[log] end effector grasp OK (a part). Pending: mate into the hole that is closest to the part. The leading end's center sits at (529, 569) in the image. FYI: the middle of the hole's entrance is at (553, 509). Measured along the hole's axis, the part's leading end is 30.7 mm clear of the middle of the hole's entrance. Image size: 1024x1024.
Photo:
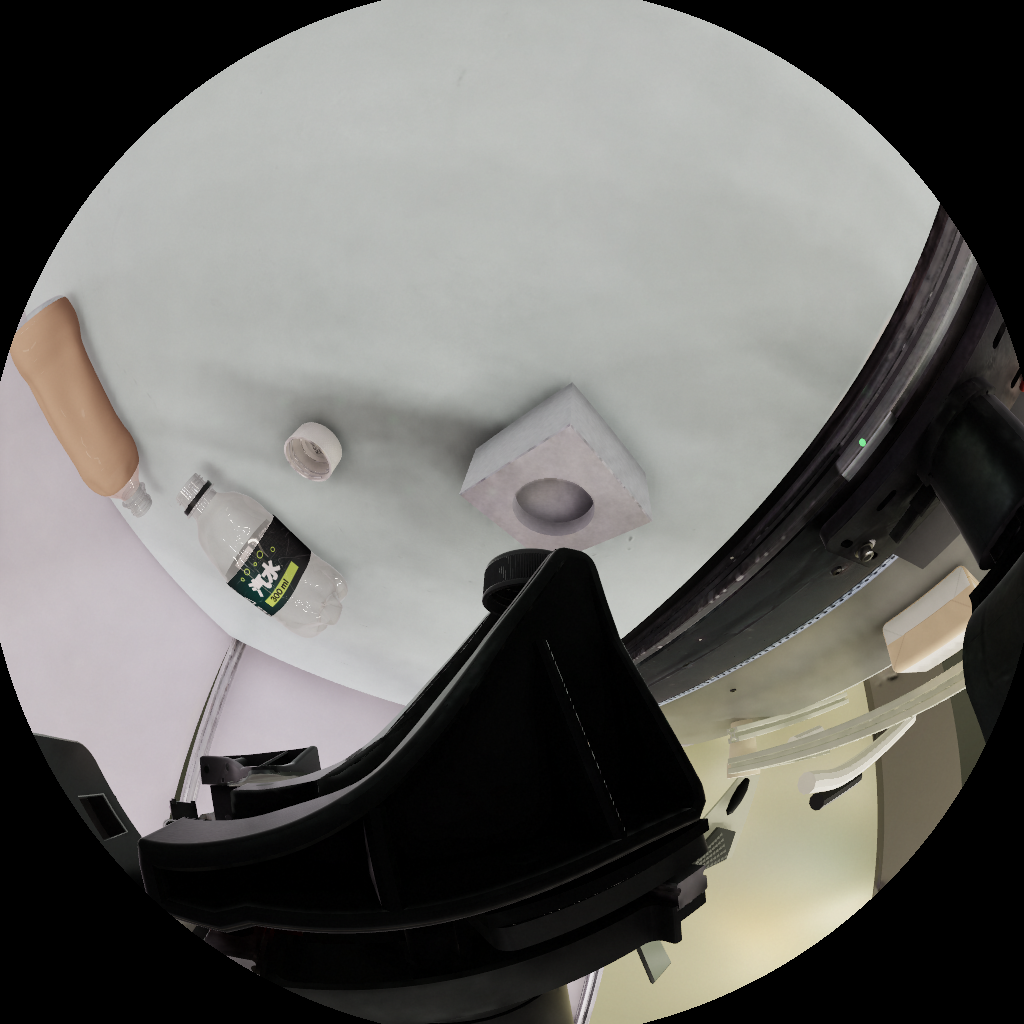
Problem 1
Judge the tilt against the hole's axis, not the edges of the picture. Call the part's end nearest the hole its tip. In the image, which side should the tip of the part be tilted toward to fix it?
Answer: Right
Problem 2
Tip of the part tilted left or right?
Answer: Left
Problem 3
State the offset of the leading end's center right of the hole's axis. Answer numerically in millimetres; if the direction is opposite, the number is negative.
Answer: -5.6
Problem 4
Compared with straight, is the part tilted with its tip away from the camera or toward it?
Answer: It's tilted with its tip toward the camera.
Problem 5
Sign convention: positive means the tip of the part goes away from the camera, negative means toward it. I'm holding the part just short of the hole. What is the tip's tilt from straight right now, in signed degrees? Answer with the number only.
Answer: -5
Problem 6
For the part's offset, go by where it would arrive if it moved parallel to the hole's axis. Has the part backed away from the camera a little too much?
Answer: No
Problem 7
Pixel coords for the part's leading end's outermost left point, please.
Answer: (485, 568)
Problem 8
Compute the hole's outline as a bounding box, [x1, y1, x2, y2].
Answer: [512, 478, 594, 535]
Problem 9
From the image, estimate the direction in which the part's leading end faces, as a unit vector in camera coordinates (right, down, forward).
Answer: [0.01, -0.79, 0.61]
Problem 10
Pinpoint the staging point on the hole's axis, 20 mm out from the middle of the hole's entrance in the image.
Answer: (548, 550)
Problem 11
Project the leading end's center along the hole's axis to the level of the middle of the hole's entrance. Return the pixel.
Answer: (539, 503)
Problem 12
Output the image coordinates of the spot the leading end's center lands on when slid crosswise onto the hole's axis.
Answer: (545, 575)
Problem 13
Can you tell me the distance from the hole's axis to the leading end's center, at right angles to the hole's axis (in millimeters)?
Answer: 6.2
